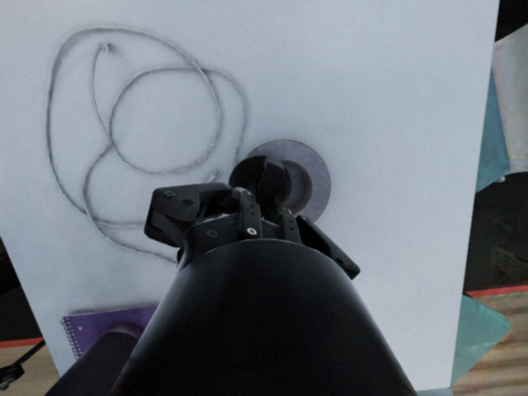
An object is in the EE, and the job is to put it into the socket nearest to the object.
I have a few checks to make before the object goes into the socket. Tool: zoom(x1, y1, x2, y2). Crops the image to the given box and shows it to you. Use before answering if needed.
zoom(160, 70, 350, 260)
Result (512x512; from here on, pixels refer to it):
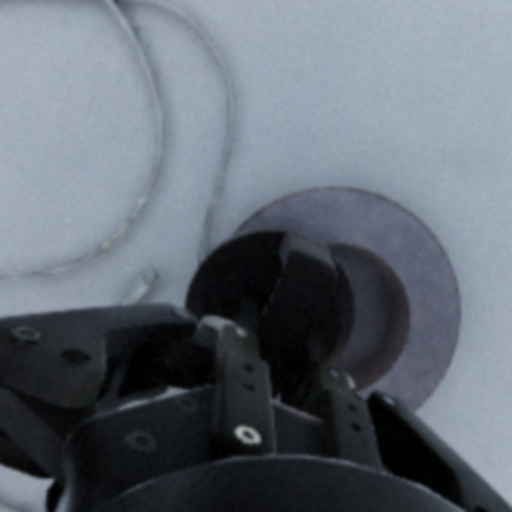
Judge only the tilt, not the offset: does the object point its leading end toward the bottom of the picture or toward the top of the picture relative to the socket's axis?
Up
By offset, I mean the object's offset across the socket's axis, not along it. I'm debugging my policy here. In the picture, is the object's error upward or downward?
Upward
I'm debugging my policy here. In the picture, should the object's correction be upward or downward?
Downward
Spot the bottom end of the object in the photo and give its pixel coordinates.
(269, 308)
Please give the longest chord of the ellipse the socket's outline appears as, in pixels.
159 px
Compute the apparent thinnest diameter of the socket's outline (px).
152 px
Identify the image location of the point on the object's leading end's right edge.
(350, 308)
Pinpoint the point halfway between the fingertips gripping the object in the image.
(269, 336)
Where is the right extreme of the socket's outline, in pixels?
(410, 322)
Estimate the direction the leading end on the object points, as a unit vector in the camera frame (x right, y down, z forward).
[-0.03, -0.38, 0.92]
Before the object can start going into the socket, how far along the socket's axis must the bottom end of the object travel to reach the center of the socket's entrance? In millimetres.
Hard to tell from nearly end-on: roughly 0 to 11 mm. A look from the side would help.
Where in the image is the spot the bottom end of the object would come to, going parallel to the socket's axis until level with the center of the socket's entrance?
(269, 306)
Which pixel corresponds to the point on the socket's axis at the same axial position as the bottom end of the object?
(333, 324)
